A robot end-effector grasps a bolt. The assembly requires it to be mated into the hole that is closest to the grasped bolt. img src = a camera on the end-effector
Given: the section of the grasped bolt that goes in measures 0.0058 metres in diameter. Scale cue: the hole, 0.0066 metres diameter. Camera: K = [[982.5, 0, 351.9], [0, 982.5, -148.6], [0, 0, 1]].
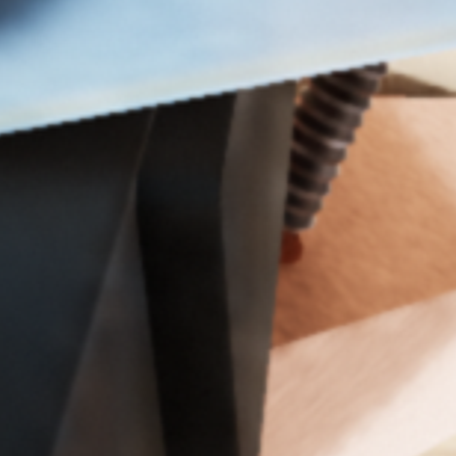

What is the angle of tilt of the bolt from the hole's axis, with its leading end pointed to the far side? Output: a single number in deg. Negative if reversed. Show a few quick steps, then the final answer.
If it were straight, the bolt would be seen about 60° from end-on
It's seen about 69° from end-on
Its tail end leans 69 - 60 = 9° to the far side, so its leading end points to the near side
Answer: -9
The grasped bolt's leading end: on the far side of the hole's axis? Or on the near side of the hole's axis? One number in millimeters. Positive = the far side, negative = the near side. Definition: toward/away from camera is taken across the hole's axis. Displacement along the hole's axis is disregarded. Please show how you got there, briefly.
Leading end at [278, 216], hole at [267, 231]
Gap along the axis ≈ 0.6 mm
Pushed straight in, it lands at [274, 222]
Its miss has a component of 12.0 px to the far side
Scale that way ≈ 6.77 px/mm
Offset = 12.0 / 6.77 = 1.8 mm
Answer: +1.8
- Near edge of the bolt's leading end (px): [269, 228]
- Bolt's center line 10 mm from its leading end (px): [332, 104]
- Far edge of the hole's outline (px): [280, 214]
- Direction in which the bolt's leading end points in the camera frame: [-0.43, 0.90, 0.02]
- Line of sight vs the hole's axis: 59°
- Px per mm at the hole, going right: 12.9
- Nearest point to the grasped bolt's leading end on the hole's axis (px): [271, 226]
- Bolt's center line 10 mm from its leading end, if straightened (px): [346, 120]
